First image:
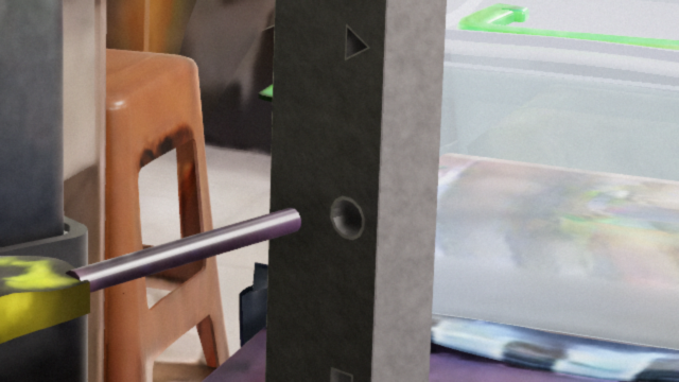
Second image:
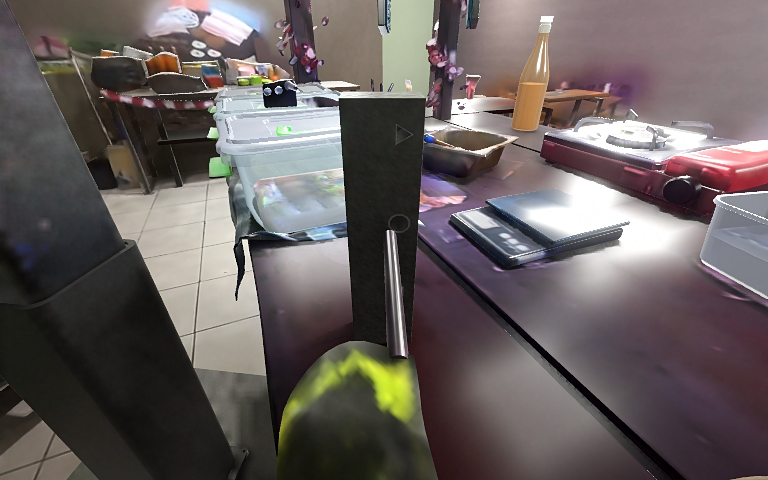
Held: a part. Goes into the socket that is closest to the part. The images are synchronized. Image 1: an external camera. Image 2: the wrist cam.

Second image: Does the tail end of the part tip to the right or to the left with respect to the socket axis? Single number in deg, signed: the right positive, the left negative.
1
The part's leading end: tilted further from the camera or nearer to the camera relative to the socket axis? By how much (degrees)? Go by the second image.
1° nearer
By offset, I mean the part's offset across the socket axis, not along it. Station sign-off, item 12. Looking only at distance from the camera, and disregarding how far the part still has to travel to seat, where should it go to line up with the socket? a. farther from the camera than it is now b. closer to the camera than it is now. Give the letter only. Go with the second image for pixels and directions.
a
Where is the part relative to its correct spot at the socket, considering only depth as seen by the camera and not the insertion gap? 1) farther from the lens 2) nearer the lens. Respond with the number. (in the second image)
2
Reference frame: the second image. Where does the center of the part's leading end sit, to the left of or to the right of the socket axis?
Left
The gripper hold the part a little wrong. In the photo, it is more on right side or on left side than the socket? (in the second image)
Left side
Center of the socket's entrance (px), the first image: [347, 218]
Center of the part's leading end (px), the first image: [292, 219]
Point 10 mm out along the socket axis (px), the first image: [326, 224]
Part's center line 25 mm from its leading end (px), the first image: [238, 237]
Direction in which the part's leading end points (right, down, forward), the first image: [0.65, -0.20, 0.73]
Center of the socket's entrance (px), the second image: [399, 223]
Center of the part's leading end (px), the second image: [389, 235]
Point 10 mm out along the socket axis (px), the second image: [400, 230]
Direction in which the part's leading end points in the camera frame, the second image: [-0.05, -0.52, 0.85]
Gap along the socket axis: 18.2 mm
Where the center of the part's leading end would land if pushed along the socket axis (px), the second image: [388, 221]
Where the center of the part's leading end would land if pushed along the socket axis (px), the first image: [330, 208]
